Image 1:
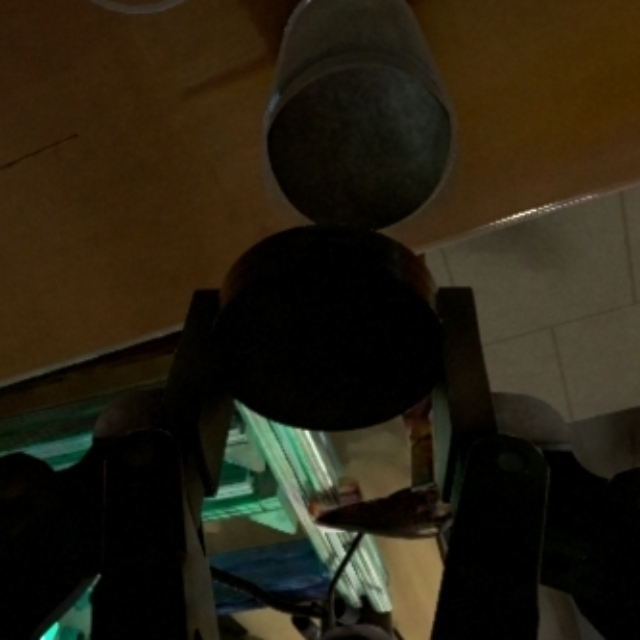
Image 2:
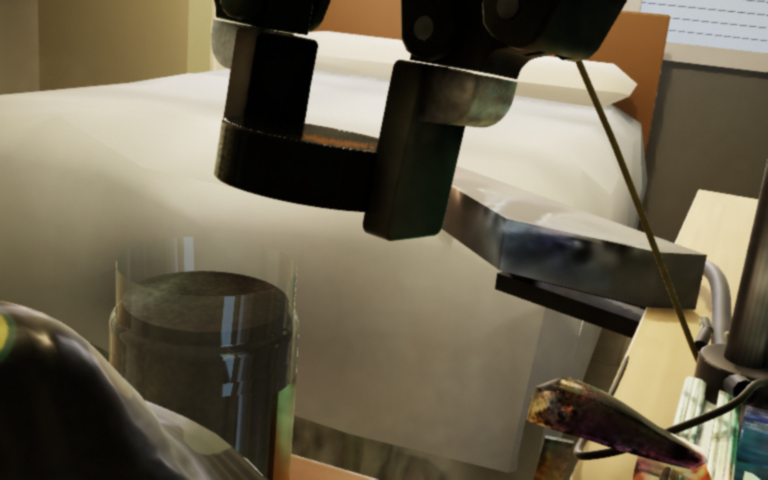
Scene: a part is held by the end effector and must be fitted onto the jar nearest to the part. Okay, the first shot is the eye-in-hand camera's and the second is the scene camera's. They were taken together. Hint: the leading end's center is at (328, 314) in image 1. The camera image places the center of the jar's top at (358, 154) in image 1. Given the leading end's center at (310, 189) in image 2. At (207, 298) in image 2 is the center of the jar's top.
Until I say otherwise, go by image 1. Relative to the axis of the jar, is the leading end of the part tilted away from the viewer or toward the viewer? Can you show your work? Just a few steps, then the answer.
If it were straight, the part would be seen about 35° from end-on
It's seen about 42° from end-on
Its tail end leans 42 - 35 = 7° away from the viewer, so its leading end points toward the viewer
=> toward
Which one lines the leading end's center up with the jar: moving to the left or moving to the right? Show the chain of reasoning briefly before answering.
Leading end at (328, 314), jar at (358, 154)
Gap along the axis ≈ 23.9 mm
Pushed straight on, it lands at (328, 255)
Its miss has a component of 32.5 px to the left
Scale that way ≈ 4.58 px/mm
Offset = 32.5 / 4.58 = 7.1 mm
=> right
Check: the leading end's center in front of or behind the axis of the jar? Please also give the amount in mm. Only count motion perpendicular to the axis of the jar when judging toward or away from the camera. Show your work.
Image 1: leading end at (328, 314), jar at (358, 154)
Image 2: leading end at (310, 189), jar at (207, 298)
Let g be the gap along the axis, d the offset away from image 1's camera, and s the offset to the right in image 1
s ≈ -7.1 mm
In image 1 it looks 30.4 mm out along the axis: 0.37 g + 0.93 d + 0.06 s = 30.4
In image 2 it looks 25.9 mm out along the axis: 0.93 g + 0.24 d + 0.28 s = 25.9
Solving: g = 23.9 mm, d = 23.6 mm
=> behind, 23.6 mm
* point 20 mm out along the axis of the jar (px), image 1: (362, 195)
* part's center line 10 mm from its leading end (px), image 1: (327, 349)
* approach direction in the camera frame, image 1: [0.05, -0.60, 0.80]
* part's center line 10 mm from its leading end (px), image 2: (317, 146)
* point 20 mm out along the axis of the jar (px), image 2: (210, 213)
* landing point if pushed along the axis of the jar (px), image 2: (303, 285)
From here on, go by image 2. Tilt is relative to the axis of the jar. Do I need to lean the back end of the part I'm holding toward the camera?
Yes.
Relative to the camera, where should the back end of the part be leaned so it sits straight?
Toward the camera
